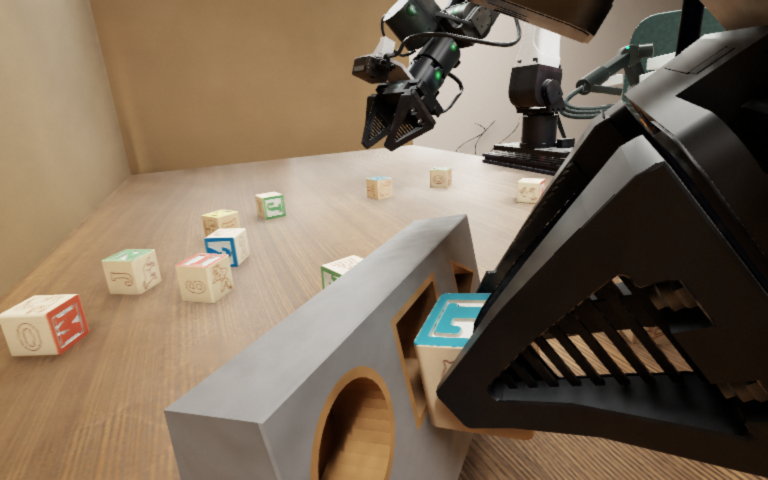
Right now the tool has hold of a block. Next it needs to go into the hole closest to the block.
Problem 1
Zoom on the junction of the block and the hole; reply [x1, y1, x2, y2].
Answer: [350, 200, 630, 480]
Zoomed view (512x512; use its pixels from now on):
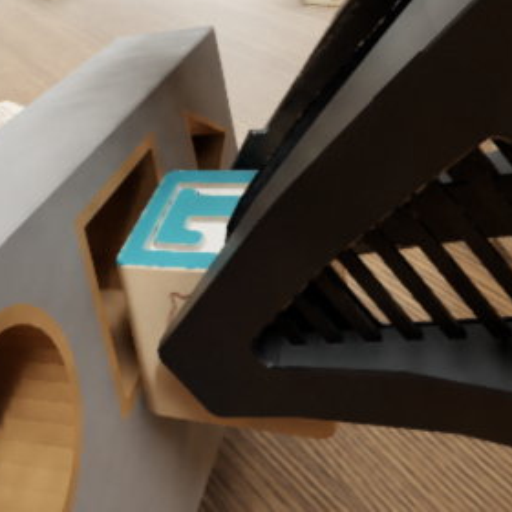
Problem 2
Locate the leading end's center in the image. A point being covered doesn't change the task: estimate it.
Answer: (156, 285)
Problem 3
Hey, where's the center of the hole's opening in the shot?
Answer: (139, 264)
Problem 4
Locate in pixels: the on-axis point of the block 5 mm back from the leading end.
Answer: (183, 287)
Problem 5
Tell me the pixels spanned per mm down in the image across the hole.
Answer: 5.8
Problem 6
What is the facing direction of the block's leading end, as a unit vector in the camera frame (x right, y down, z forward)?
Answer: [-0.89, 0.05, 0.44]
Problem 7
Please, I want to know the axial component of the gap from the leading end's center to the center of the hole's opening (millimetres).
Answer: 2 mm
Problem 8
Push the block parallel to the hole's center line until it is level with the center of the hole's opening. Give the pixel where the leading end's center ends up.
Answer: (144, 284)
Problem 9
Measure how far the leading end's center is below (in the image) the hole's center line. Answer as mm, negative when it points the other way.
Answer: +3
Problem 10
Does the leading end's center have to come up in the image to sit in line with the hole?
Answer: Yes
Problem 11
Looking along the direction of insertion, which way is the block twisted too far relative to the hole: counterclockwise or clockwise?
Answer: counterclockwise
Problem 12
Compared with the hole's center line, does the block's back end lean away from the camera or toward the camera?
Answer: Away
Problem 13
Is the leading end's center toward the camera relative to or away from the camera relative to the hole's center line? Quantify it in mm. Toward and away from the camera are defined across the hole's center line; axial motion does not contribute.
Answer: Away, 2 mm
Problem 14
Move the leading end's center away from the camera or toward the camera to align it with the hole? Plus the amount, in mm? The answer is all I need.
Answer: Toward, 2 mm
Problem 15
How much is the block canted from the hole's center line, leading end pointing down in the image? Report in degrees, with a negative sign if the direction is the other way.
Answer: -2
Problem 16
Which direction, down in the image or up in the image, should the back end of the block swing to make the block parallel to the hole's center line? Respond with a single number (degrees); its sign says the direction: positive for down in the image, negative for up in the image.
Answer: -2
